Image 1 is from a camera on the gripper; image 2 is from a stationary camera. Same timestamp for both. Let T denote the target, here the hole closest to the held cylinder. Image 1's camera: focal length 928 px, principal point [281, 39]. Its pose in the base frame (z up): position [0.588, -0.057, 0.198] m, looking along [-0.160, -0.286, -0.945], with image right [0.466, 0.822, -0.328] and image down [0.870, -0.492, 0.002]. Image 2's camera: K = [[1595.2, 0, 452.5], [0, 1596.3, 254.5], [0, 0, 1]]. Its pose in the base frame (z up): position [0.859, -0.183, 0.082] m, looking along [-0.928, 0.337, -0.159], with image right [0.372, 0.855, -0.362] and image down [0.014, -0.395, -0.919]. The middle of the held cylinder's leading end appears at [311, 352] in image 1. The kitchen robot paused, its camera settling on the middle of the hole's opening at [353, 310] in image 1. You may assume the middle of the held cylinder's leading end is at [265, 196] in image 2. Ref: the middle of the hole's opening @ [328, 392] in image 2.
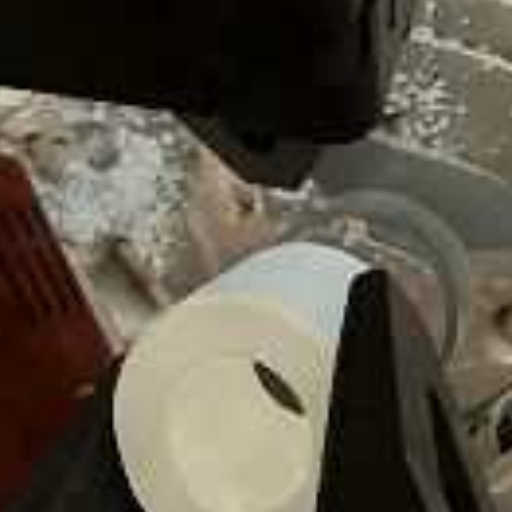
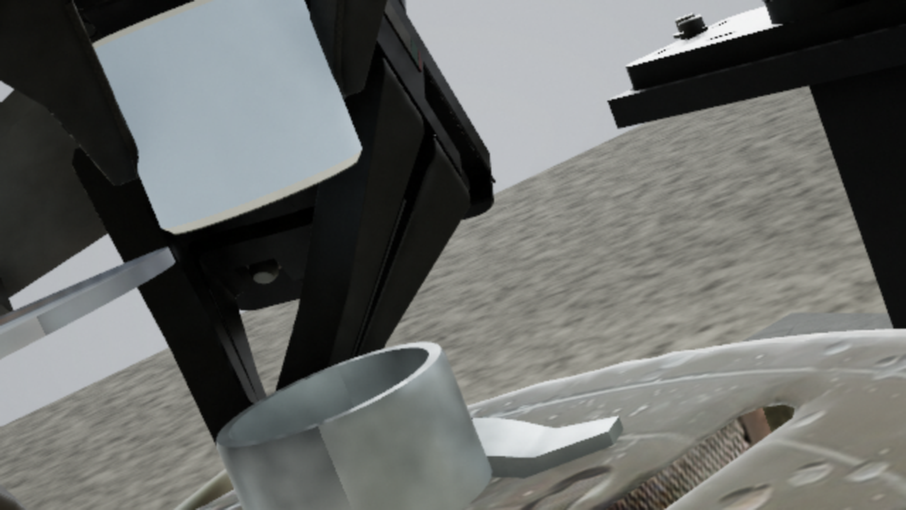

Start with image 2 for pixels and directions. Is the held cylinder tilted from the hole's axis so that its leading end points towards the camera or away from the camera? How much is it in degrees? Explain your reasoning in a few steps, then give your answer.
If it were straight, the held cylinder would be seen about 85° from end-on
It's seen about 85° from end-on
Its rear end leans 85 - 85 = 0°
=> 0°

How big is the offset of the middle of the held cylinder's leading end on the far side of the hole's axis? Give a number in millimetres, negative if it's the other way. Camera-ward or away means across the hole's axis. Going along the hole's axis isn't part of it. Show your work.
Image 2: leading end at [265, 196], hole at [328, 392]
Image 1: leading end at [311, 352], hole at [353, 310]
Let g be the gap along the axis, d the offset away from image 2's camera, and s the offset to the right in image 2
s ≈ 2.6 mm
In image 2 it looks 33.0 mm out along the axis: 0.98 g + 0.21 d = 33.0
In image 1 it looks -0.5 mm across the axis (right is positive): -0.83 d + 0.56 s = -0.5
Solving: g = 33.2 mm, d = 2.4 mm
=> +2.4
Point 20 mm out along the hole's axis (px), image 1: [323, 343]
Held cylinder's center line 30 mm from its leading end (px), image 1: [241, 429]
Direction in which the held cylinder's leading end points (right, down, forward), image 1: [0.32, 0.00, 0.95]
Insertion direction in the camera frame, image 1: [0.33, 0.00, 0.94]
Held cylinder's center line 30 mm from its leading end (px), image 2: [194, 20]
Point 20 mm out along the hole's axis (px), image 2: [282, 279]
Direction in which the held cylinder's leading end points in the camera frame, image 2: [0.36, 0.92, 0.16]
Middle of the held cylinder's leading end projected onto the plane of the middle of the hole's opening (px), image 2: [342, 383]
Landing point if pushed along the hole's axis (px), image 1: [363, 296]
